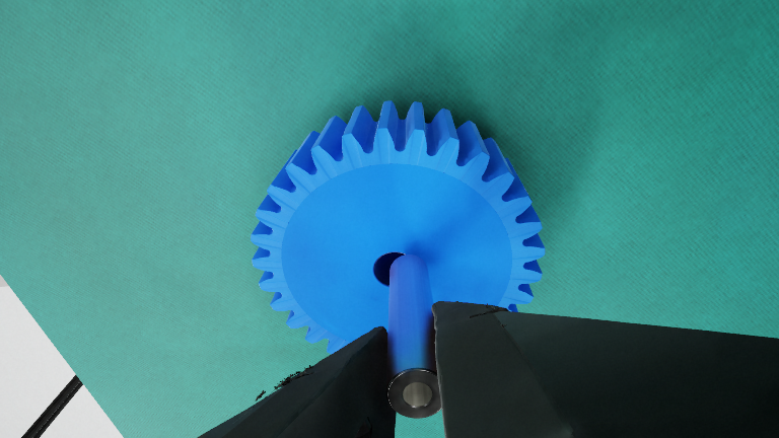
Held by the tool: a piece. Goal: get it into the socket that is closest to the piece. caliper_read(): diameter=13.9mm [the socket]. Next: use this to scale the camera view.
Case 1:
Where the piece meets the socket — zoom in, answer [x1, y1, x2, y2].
[300, 200, 520, 420]
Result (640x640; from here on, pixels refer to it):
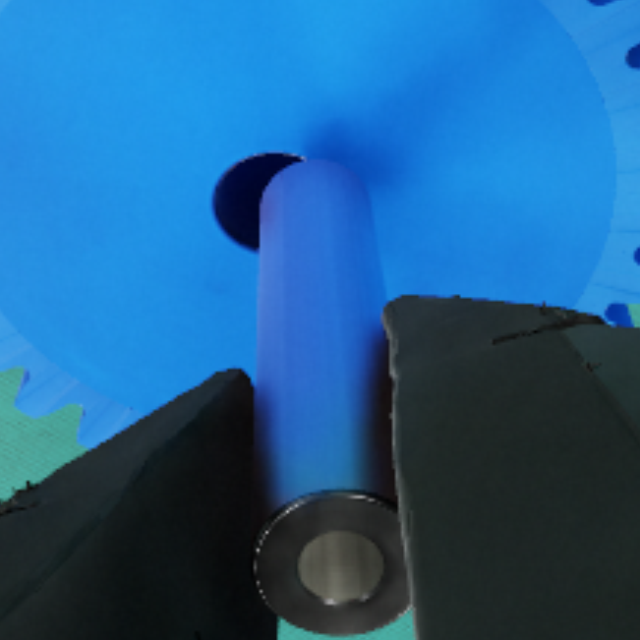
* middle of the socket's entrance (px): (276, 205)
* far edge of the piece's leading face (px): (314, 258)
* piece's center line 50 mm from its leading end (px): (338, 533)
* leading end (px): (315, 208)
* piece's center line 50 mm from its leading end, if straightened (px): (311, 631)
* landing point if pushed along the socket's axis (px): (316, 176)
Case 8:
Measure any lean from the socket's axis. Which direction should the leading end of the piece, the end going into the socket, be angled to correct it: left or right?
right
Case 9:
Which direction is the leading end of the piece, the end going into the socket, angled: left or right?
left
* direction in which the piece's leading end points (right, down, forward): [0.01, -0.32, 0.95]
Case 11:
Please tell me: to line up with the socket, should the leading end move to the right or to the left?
left
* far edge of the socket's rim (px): (275, 253)
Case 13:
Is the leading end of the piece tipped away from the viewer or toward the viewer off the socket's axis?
away
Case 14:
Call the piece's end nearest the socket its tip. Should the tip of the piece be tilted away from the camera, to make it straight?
No
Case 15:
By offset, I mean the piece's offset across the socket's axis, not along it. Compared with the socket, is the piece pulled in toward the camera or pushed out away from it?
Pulled in
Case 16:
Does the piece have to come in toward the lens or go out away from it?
out
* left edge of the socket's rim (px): (215, 203)
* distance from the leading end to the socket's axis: 6.2 mm
